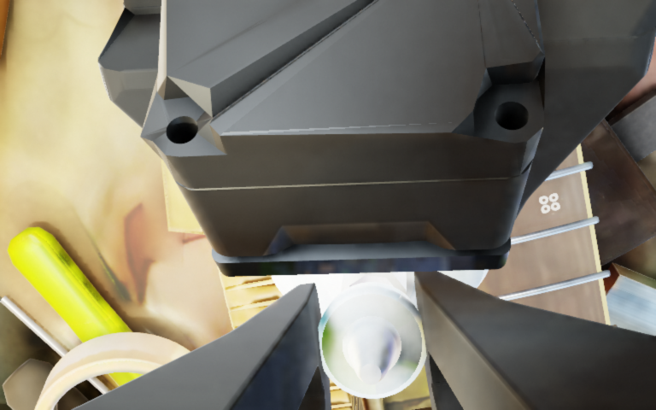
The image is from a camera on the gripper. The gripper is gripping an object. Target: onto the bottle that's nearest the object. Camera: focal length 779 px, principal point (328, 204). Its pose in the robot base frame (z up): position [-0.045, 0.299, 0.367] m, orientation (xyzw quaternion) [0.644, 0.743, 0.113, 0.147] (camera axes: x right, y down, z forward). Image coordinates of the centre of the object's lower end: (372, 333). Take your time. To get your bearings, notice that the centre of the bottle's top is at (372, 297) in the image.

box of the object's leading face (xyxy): [320, 282, 424, 385]
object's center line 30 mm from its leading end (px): (371, 366)
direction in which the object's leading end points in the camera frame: [0.06, 0.04, 1.00]
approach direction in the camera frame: [0.07, -0.36, 0.93]
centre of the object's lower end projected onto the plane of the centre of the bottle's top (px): (374, 285)

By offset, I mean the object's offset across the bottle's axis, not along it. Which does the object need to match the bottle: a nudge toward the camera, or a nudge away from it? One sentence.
It needs a nudge away from the camera.

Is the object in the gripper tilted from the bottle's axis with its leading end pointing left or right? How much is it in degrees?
0.0°

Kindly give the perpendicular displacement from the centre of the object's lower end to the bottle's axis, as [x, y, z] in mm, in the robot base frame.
[2.4, 0.1, 0.0]

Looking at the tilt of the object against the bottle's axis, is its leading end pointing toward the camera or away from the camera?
away

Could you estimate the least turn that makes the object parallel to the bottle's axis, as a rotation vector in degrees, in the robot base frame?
[-3, 23, 0]

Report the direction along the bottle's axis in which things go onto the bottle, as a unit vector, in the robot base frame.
[0.00, 0.00, -1.00]
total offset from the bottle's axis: 2.4 mm
